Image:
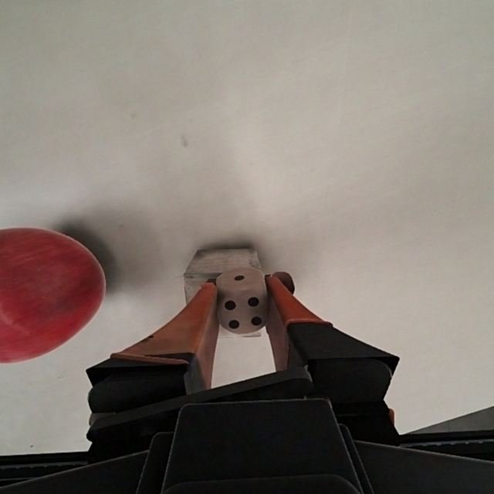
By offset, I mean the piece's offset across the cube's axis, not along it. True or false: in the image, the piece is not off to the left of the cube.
True
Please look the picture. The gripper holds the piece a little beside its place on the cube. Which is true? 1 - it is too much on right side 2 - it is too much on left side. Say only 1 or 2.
1
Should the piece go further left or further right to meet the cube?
left
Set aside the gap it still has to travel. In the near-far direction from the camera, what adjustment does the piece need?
Move it farther from the camera.
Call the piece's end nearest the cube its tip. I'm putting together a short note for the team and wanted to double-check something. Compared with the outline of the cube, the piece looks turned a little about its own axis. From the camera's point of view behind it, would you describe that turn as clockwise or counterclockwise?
Counterclockwise
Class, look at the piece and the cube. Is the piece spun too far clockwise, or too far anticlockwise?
anticlockwise
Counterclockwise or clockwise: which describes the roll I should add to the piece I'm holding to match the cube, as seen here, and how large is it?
Clockwise, 8°.
